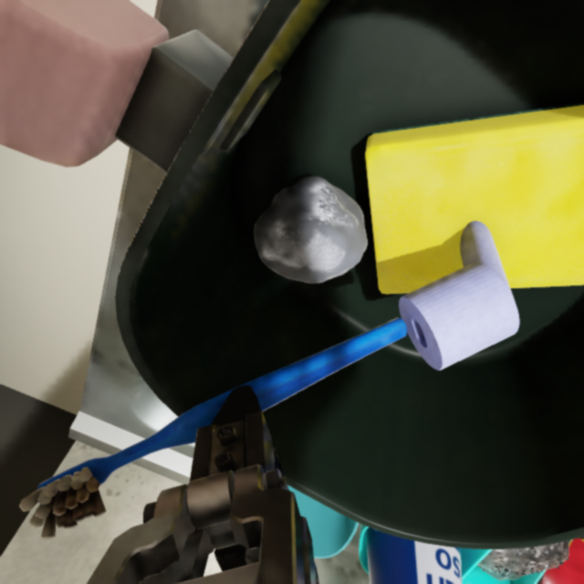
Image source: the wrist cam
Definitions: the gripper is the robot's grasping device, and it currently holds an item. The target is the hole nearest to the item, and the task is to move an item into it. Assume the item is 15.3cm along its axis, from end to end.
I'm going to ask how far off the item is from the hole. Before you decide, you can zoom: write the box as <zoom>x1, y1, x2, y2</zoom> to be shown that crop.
<zoom>330, 270, 450, 390</zoom>
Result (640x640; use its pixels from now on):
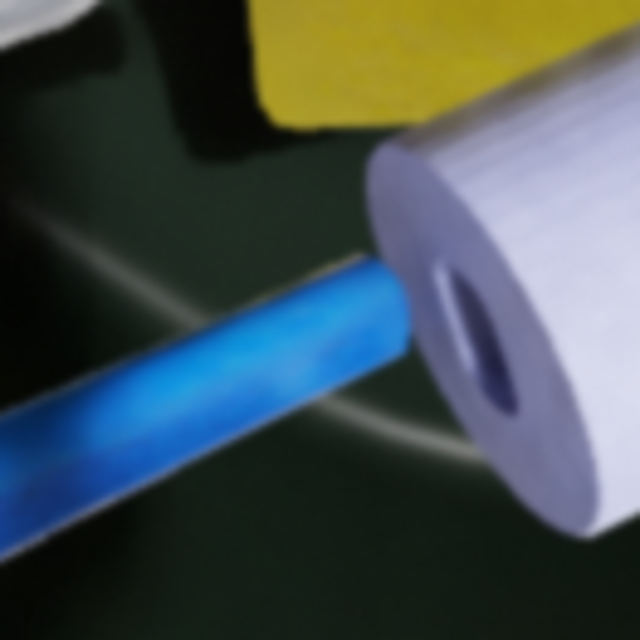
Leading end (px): (395, 296)
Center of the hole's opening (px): (476, 339)
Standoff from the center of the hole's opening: 2.7 mm
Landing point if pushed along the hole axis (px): (425, 282)
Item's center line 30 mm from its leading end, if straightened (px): (62, 455)

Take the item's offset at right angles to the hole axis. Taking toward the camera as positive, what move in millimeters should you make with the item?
5.4 mm

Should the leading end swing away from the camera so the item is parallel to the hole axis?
No

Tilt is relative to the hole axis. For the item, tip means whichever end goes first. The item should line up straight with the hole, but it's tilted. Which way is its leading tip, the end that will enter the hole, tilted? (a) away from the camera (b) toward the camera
a
